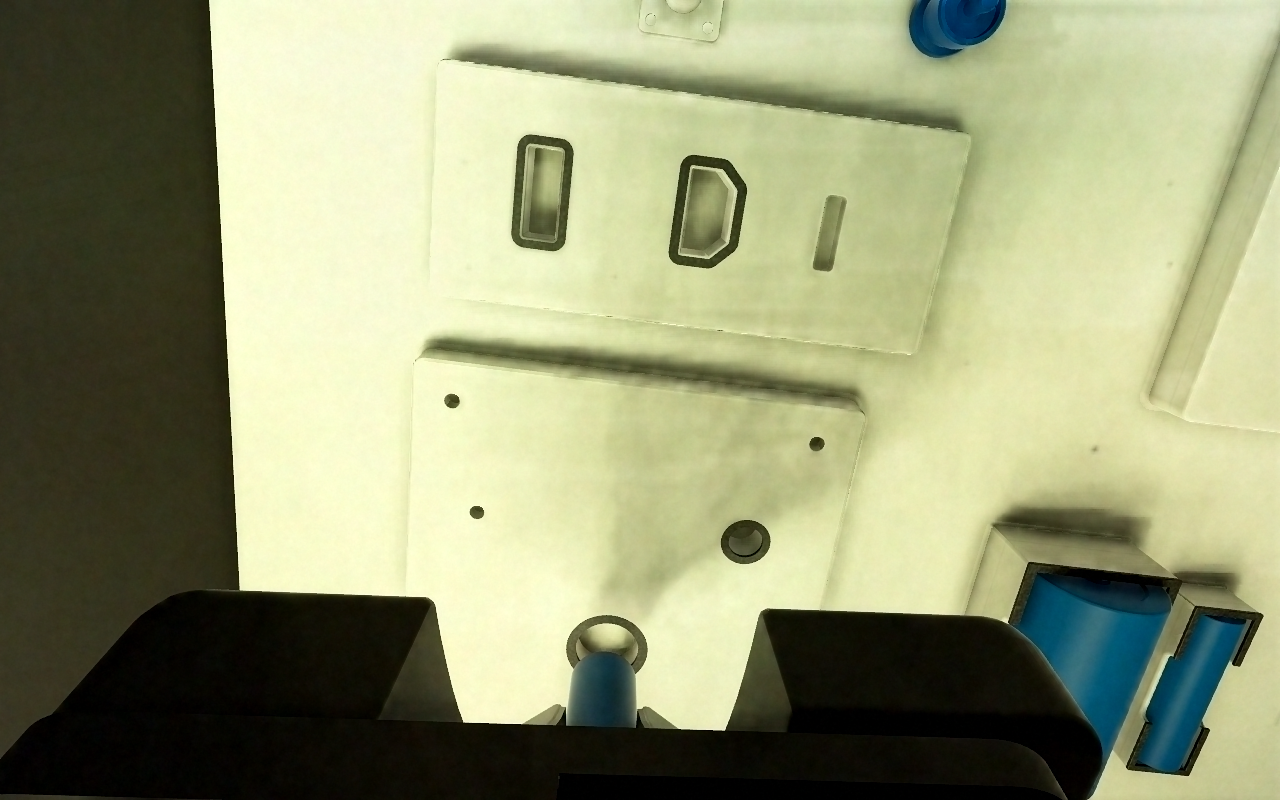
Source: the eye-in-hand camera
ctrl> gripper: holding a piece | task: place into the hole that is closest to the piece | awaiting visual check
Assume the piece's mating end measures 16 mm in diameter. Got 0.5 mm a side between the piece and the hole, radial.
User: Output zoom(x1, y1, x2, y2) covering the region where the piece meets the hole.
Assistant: zoom(470, 540, 700, 770)
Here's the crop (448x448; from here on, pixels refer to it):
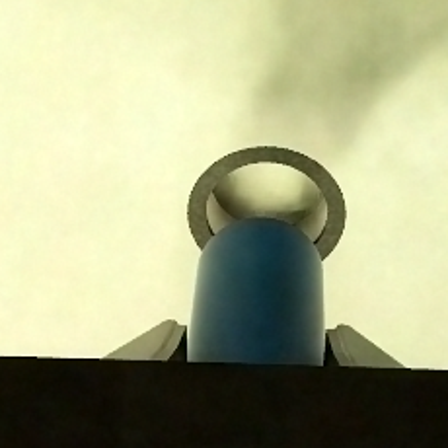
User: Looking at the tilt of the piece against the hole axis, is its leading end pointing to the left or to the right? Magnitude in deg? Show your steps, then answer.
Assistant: Leading end at (260, 272)
10 mm back along its center line: (257, 320)
If it were straight, that would be at (256, 329)
The difference has a component of 0.4 px to the right
At about 8.37 px/mm, that's 0.4 / 8.37 = 0.0 mm
Its tail end leans asin(0.0 / 10) = 0° that way
So: 0°
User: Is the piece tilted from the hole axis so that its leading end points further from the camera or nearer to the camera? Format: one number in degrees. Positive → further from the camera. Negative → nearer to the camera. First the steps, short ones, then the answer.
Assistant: Leading end at (260, 272)
10 mm back along its center line: (257, 320)
If it were straight, that would be at (256, 329)
The difference has a component of 9.2 px nearer to the camera
At about 6.83 px/mm, that's 9.2 / 6.83 = 1.3 mm
Its tail end leans asin(1.3 / 10) = 7° that way, so its leading end points further from the camera
So: 7
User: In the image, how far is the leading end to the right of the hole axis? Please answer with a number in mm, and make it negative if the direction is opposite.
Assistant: -0.4
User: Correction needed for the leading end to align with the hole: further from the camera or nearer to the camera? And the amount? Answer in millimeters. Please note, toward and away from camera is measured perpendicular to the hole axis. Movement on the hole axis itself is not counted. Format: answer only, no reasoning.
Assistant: 5.5 mm further
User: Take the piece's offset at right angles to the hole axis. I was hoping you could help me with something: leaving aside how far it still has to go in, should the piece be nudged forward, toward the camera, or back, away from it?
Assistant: back
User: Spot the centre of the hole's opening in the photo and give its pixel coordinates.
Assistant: (266, 214)
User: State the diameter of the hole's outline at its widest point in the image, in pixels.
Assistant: 121
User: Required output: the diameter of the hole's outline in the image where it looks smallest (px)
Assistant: 102
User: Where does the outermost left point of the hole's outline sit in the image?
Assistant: (205, 211)
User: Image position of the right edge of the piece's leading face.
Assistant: (323, 275)
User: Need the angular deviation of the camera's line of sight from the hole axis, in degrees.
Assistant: 38
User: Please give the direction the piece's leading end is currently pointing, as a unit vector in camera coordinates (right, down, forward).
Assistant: [-0.02, -0.18, 0.98]
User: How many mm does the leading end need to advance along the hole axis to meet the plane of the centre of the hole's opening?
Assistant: 18.7 mm
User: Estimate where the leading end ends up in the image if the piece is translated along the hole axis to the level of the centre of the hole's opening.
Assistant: (266, 181)
